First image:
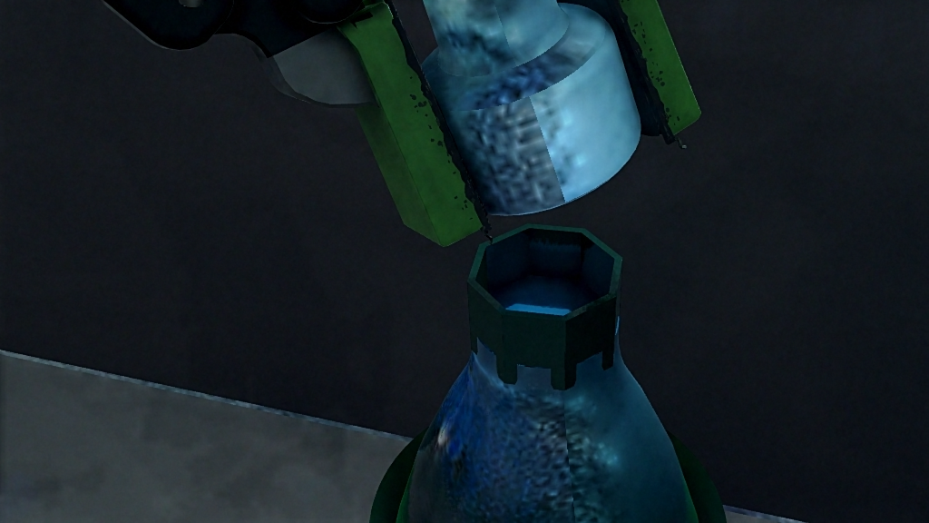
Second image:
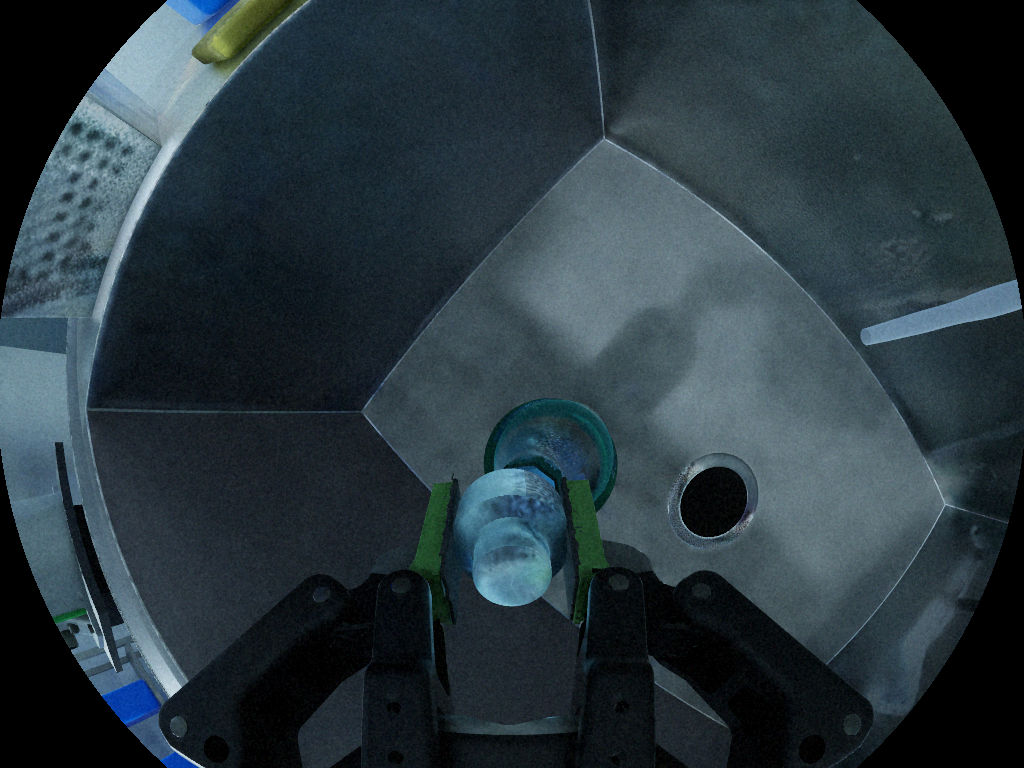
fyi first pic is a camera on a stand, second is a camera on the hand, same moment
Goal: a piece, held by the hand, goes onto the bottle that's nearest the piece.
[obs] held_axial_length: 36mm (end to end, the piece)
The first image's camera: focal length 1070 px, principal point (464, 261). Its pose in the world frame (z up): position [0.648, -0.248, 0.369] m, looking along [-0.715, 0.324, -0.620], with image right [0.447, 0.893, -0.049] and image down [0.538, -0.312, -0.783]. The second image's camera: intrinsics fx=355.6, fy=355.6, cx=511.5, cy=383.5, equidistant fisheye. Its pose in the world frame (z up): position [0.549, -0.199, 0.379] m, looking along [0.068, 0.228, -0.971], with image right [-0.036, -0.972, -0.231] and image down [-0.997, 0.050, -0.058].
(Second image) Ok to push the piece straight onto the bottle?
Not yet. Swing the piece's rear end 14° left and 8° up in the image, pivoting on its leading end. Then push it straight on.
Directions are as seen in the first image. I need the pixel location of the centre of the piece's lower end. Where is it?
(542, 156)
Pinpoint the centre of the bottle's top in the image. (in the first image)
(545, 269)
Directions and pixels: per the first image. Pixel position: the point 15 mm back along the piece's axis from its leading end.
(517, 81)
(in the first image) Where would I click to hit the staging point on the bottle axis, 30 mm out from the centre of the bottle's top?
(545, 129)
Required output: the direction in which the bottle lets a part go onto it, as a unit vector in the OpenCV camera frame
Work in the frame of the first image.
[0.05, 0.78, 0.62]
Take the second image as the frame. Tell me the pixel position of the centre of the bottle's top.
(525, 496)
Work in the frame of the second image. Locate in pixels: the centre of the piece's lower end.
(510, 516)
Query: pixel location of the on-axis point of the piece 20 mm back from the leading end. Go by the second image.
(511, 547)
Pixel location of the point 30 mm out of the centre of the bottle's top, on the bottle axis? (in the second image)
(506, 520)
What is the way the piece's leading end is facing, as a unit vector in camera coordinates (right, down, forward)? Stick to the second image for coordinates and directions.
[-0.01, -0.08, 1.00]
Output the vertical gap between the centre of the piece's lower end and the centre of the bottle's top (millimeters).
24.5
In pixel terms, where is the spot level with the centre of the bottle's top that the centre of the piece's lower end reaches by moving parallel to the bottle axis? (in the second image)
(525, 498)
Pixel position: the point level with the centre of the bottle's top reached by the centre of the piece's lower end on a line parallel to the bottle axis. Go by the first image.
(543, 268)
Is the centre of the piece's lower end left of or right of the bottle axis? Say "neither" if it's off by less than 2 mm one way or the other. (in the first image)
neither
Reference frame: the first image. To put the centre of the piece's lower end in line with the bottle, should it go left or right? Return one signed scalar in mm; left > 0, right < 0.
-0.4
